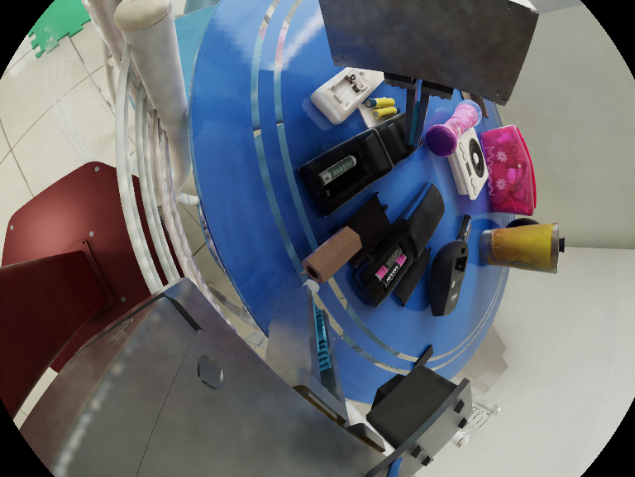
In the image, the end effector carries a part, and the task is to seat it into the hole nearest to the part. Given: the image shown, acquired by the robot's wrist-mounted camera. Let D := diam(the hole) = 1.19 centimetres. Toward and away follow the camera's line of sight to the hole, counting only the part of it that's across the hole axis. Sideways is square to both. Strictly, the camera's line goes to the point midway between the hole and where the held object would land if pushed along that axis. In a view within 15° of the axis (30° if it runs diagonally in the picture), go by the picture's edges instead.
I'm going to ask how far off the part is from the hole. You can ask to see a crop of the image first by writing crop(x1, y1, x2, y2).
crop(280, 220, 380, 320)
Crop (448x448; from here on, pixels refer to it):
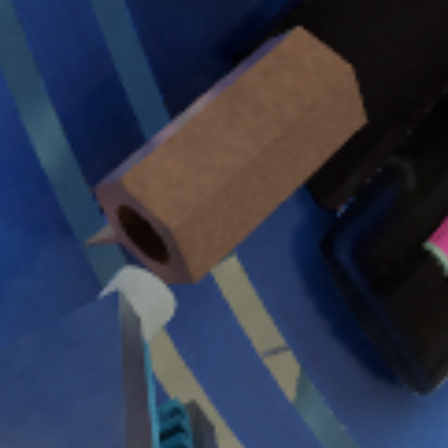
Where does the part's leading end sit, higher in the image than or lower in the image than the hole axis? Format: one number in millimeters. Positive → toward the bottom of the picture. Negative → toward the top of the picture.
7
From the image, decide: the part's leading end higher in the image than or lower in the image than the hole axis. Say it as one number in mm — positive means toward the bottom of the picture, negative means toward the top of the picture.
7
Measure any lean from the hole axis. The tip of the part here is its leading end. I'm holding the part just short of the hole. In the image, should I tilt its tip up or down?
Down
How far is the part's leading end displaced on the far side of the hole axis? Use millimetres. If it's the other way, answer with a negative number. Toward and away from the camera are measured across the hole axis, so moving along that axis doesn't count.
-5
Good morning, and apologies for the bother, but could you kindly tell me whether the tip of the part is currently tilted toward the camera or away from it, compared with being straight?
Away
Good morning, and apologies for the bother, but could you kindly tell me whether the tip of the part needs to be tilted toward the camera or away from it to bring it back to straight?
Toward
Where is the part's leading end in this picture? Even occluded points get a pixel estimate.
(151, 285)
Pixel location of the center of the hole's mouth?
(142, 235)
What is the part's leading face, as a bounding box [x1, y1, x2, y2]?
[123, 260, 180, 309]
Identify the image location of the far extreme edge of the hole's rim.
(134, 244)
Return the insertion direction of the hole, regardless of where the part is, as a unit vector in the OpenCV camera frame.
[0.70, -0.57, 0.43]
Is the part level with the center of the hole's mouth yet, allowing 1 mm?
No
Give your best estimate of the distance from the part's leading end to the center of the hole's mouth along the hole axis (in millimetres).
6 mm
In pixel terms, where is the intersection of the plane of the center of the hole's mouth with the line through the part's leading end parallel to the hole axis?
(179, 260)
